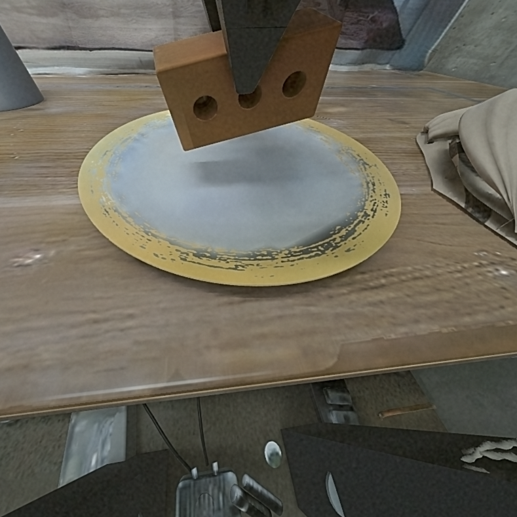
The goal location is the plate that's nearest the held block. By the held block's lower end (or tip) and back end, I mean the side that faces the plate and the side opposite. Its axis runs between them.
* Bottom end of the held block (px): (242, 121)
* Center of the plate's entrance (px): (235, 148)
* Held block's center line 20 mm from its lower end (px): (242, 96)
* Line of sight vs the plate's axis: 63°
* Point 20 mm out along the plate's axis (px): (237, 127)
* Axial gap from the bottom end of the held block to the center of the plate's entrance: 29.9 mm
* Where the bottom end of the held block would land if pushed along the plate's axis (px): (238, 155)
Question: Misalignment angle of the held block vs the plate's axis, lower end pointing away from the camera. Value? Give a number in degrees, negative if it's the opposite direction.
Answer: 15
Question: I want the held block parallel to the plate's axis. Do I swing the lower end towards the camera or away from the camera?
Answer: Towards
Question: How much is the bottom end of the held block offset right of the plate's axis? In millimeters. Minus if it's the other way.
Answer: 3.8
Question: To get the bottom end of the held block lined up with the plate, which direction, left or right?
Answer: Left
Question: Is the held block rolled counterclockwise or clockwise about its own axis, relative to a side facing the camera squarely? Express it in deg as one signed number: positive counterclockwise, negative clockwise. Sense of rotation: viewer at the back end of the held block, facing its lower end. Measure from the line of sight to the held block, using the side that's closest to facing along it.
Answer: 17
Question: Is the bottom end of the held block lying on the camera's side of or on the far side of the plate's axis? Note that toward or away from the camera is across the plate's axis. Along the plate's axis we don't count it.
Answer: Camera's side
